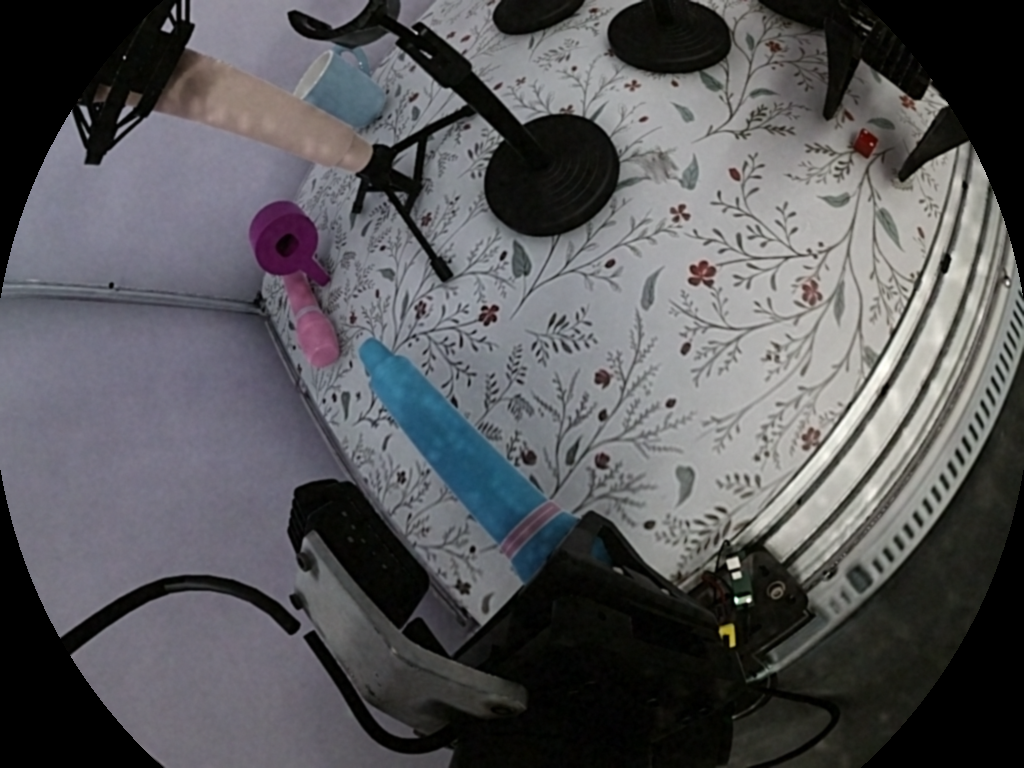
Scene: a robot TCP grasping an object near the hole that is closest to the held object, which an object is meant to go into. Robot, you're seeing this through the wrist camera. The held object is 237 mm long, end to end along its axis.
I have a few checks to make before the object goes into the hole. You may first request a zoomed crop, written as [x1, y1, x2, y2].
[180, 160, 470, 450]
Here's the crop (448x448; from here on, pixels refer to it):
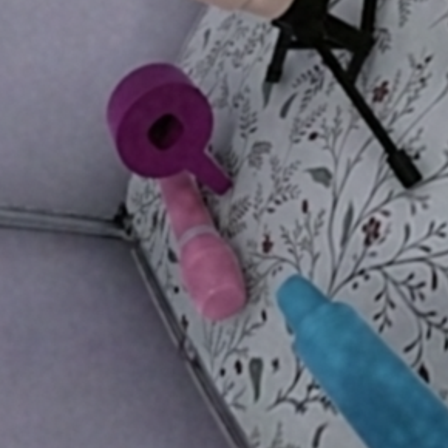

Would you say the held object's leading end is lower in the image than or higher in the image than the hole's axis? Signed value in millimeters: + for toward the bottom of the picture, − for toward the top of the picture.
-4.3

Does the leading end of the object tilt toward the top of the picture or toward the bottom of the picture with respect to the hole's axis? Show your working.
Leading end at (291, 288)
50 mm back along its center line: (342, 351)
If it were straight, that would be at (345, 359)
The difference has a component of 7.6 px toward the top of the picture
At about 1.28 px/mm, that's 7.6 / 1.28 = 5.9 mm
Its rear end leans asin(5.9 / 50) = 7° that way, so its leading end points toward the bottom of the picture
Answer: Down
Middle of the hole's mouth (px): (165, 132)
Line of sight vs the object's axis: 42°
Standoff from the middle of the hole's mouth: 201.8 mm
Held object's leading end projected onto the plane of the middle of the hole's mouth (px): (173, 121)
